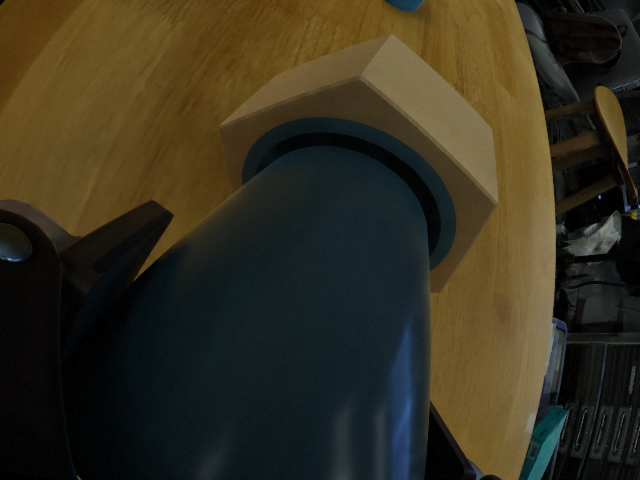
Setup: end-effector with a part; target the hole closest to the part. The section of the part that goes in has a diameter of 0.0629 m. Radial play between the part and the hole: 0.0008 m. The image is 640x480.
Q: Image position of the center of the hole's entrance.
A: [341, 218]

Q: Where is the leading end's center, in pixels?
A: [338, 222]

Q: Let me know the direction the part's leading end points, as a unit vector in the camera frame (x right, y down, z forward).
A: [0.33, -0.67, 0.66]

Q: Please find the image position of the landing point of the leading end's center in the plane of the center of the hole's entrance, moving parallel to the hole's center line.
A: [343, 211]

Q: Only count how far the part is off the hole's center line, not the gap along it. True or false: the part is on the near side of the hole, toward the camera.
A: True

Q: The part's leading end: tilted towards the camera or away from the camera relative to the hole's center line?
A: away

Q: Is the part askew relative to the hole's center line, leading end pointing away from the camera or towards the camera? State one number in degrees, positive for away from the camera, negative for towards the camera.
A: 6
